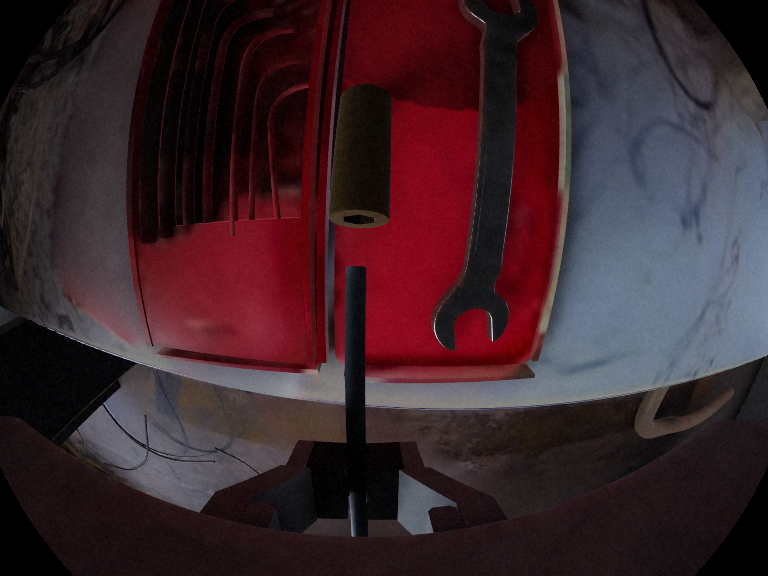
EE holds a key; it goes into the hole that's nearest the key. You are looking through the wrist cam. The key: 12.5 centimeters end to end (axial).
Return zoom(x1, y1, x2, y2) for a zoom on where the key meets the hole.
zoom(260, 160, 480, 380)
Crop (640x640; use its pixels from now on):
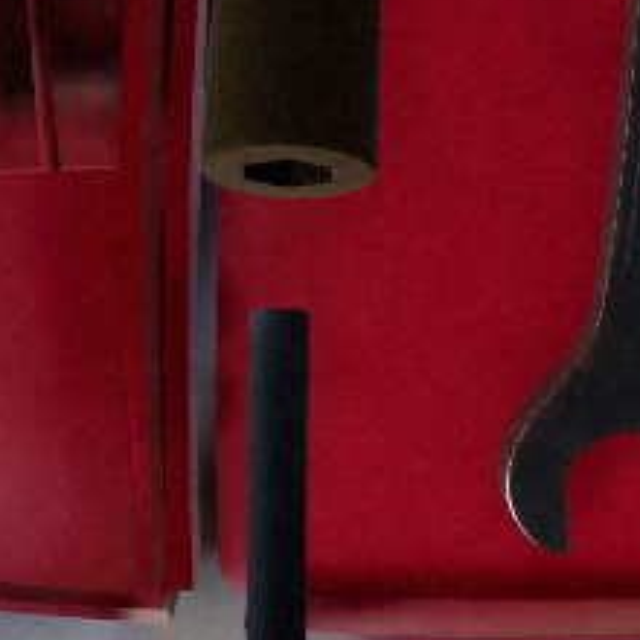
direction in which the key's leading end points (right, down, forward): [0.00, -1.00, 0.06]
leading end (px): (279, 312)
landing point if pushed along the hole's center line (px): (285, 168)
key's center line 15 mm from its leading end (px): (278, 475)
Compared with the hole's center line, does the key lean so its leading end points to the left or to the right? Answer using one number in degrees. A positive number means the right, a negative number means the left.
-1
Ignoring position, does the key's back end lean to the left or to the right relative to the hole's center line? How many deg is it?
1° right
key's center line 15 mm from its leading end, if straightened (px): (274, 475)
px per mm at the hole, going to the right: 10.3
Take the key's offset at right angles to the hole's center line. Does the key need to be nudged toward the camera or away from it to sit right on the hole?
Away from it
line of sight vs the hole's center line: 73°
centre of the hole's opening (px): (287, 174)
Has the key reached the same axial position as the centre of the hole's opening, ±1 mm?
no
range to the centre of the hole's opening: 8.3 cm
